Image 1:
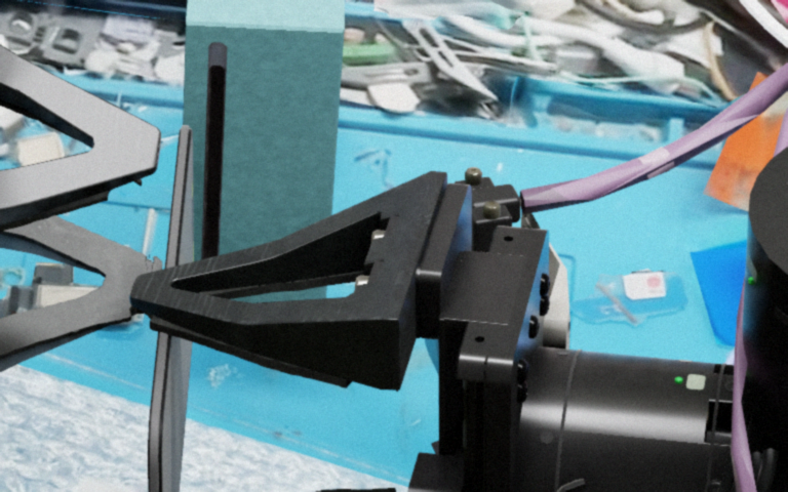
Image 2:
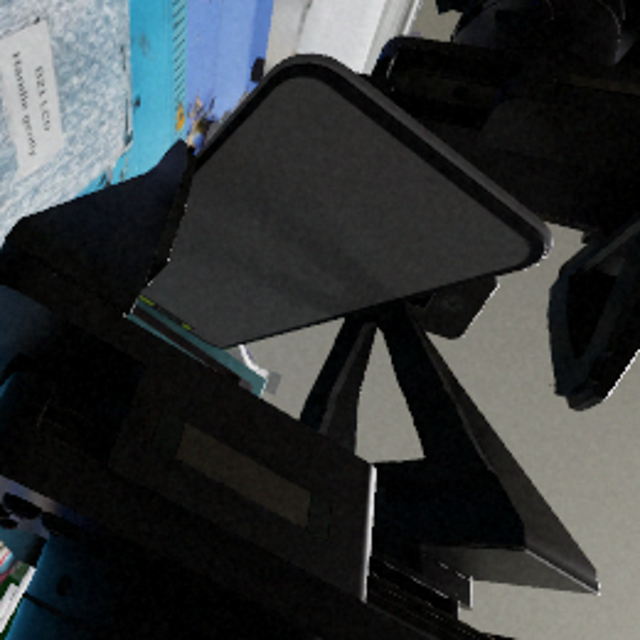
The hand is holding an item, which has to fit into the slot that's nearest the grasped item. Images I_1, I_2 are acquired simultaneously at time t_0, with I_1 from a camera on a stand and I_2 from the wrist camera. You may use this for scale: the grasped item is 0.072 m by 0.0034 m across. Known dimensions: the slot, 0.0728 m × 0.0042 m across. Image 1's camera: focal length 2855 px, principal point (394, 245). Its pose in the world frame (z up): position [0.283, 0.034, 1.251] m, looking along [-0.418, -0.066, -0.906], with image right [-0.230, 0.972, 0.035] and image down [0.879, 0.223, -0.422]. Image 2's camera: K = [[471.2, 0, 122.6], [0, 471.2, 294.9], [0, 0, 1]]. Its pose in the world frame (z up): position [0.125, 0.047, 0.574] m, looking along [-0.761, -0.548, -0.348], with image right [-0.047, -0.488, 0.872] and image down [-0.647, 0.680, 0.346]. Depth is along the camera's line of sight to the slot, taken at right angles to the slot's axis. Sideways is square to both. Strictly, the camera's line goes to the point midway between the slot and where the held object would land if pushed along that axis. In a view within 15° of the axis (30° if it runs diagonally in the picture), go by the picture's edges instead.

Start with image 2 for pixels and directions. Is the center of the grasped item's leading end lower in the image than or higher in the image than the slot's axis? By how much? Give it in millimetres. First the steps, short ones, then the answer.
Leading end at (159, 310), slot at (178, 339)
Gap along the axis ≈ 0.5 mm
Pushed straight in, it lands at (159, 310)
Its miss has a component of 35.0 px up in the image
Scale that way ≈ 2.11 px/mm
Offset = 35.0 / 2.11 = 16.6 mm
So: Higher, 16.6 mm
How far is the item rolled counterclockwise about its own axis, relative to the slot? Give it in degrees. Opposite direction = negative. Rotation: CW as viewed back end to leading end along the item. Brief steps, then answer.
Across its leading end, its midline runs from (105, 274) to (212, 344)
Matched to the slot, that would run from (106, 272) to (211, 346)
So it's rolled about 2° counterclockwise
So: 2
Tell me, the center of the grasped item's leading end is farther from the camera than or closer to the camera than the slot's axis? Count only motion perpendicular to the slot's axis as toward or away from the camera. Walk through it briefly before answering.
Image 2: leading end at (159, 310), slot at (178, 339)
Image 1: leading end at (187, 218), slot at (213, 174)
Let g be the gap along the axis, d the offset away from image 2's camera, and s the offset downward in image 2
s ≈ -16.5 mm
In image 2 it looks -3.3 mm out along the axis: 0.43 g + 0.9 d + 0.08 s = -3.3
In image 1 it looks 13.1 mm out along the axis: 0.56 g - 0.42 d - 0.71 s = 13.1
Solving: g = 0.6 mm, d = -2.5 mm
So: Closer
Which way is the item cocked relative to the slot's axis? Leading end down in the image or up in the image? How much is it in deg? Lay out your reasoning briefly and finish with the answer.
Leading end at (159, 310)
50 mm back along its center line: (210, 282)
If it were straight, that would be at (208, 281)
The difference has a component of 1.1 px down in the image
At about 2.65 px/mm, that's 1.1 / 2.65 = 0.4 mm
Its back end leans asin(0.4 / 50) = 0° that way
So: 0 degrees
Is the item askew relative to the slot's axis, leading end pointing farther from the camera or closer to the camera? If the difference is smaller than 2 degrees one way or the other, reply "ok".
ok
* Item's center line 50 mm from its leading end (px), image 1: (178, 322)
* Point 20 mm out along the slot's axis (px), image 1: (210, 215)
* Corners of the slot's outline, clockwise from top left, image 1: (209, 64), (225, 65), (216, 278), (201, 278)
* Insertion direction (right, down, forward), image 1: [-0.01, -0.58, 0.81]
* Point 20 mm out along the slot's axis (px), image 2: (197, 332)
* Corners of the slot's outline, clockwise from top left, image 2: (118, 293), (241, 377), (237, 385), (113, 300)
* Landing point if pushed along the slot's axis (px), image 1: (188, 217)
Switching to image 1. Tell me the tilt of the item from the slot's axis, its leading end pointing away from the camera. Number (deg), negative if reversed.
1
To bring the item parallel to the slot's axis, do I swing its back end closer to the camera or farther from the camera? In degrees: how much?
Farther, 1 degree
